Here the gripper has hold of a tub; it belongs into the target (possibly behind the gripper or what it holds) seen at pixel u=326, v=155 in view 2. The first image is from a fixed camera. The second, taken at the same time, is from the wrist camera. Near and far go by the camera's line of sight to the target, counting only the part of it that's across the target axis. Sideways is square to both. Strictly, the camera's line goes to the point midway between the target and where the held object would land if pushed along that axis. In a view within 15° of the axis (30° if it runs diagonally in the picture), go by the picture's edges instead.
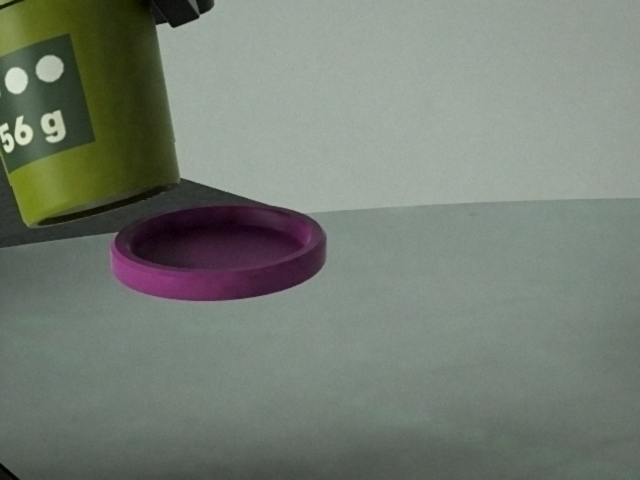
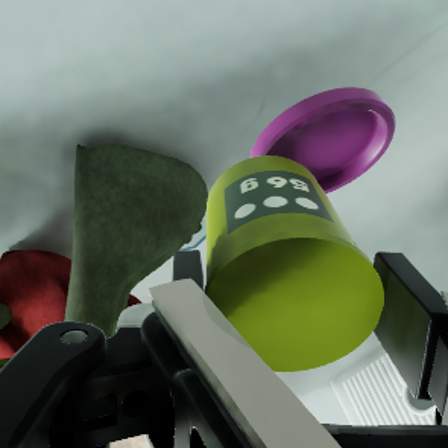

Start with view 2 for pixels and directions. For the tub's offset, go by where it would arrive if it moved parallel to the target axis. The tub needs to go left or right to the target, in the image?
Right

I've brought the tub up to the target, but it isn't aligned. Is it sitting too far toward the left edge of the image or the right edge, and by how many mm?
The left edge, 25 mm

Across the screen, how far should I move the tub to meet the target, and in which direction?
25 mm to the right

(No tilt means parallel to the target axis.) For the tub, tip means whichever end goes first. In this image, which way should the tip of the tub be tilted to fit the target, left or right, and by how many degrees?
Left, 5 degrees

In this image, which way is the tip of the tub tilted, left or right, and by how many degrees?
Right, 5 degrees

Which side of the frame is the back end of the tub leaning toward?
Left

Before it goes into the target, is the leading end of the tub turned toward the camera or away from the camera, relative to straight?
away

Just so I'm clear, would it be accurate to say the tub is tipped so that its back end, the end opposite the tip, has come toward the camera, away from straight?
Yes
